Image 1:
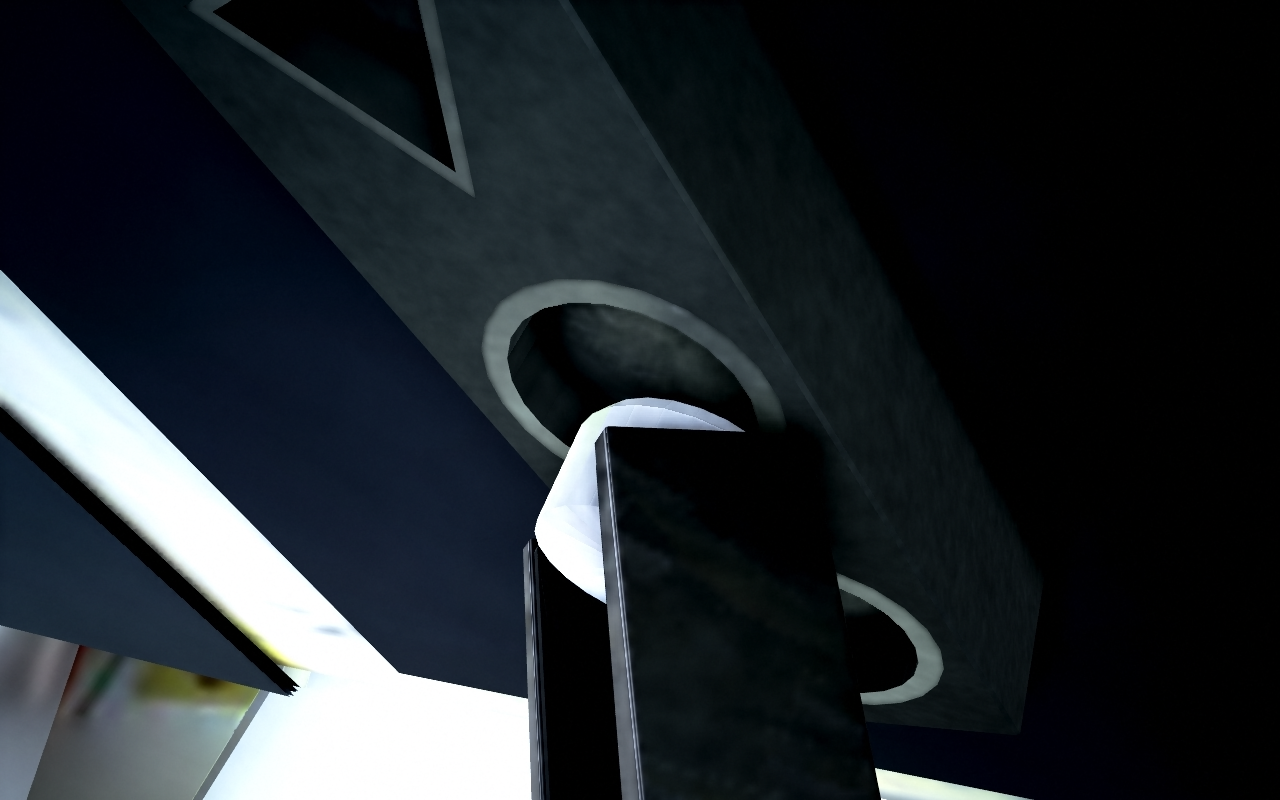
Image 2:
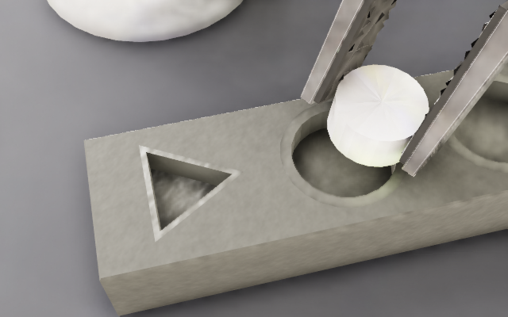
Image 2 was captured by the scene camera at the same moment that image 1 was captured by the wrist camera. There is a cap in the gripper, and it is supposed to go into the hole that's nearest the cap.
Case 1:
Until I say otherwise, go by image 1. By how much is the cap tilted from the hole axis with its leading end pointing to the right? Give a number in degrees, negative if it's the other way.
0
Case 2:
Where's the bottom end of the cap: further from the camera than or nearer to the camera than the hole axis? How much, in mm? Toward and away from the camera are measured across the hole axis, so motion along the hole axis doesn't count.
4.0 mm further
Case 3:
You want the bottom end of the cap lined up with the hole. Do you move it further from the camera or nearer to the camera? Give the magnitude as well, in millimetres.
4.0 mm nearer
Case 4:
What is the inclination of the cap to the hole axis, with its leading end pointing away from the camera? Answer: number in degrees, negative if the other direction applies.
-4
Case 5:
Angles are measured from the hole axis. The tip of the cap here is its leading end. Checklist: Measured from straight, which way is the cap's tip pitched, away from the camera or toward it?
The tip is pitched 4° toward the camera.
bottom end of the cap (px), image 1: (690, 463)
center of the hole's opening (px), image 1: (629, 401)
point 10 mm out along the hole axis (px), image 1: (599, 463)
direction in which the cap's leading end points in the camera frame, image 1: [0.37, -0.76, 0.53]
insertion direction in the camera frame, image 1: [0.35, -0.73, 0.58]
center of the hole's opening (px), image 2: (344, 151)
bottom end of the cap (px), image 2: (371, 131)
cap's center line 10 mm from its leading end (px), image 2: (377, 113)
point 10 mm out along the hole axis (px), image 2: (347, 133)
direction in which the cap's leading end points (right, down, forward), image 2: [-0.05, 0.51, 0.86]
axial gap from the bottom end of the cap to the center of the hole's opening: 2.0 mm
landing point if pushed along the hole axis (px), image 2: (370, 134)
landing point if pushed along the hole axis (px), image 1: (695, 451)
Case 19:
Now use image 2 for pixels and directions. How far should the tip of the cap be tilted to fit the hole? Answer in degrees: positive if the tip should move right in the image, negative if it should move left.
+3°
